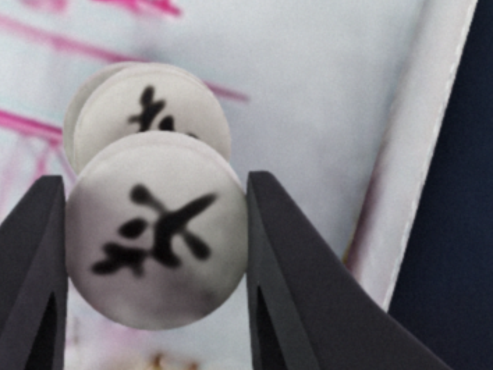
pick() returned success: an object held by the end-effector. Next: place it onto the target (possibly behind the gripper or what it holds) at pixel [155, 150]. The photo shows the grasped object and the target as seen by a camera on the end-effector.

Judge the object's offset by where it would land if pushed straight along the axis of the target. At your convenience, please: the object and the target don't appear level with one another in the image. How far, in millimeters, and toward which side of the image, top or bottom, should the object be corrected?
Toward the top, 7.0 mm
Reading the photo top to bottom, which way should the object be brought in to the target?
Toward the top
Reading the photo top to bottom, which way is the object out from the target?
Toward the bottom
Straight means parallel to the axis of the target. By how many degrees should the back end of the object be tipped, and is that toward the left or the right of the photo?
7°, toward the right.
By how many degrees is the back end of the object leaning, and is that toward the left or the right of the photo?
7°, toward the left.
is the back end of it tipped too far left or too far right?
left
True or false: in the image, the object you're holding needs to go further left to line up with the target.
False
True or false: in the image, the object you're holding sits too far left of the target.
True
